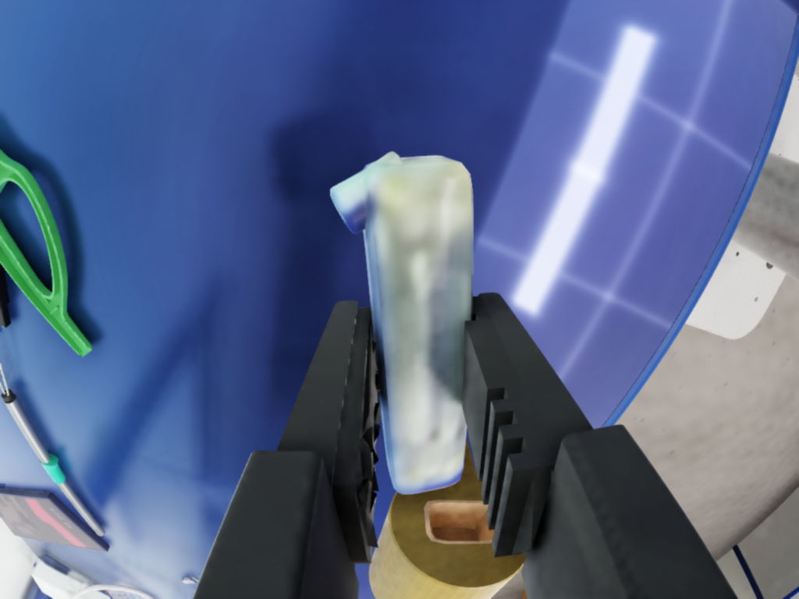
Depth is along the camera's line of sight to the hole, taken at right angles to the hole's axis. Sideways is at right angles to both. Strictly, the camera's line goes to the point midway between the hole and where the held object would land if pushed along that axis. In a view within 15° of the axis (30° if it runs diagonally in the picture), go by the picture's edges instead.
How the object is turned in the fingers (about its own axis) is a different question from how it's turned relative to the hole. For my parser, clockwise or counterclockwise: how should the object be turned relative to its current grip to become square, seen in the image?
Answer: clockwise
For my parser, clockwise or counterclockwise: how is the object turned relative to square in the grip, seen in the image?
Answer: counterclockwise
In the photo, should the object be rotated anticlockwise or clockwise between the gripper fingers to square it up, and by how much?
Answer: It should be rotated 9° clockwise between the fingers.
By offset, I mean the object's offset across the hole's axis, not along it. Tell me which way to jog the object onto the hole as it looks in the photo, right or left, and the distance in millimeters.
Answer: Right, 12 millimeters
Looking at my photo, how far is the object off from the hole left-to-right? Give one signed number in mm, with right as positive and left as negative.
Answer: -12 mm
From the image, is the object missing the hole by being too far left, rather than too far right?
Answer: Yes
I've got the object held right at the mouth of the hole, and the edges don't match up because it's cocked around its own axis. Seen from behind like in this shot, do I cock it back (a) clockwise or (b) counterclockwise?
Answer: a
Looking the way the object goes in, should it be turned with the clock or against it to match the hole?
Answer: With it
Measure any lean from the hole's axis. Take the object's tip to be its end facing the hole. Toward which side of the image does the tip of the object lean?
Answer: Right
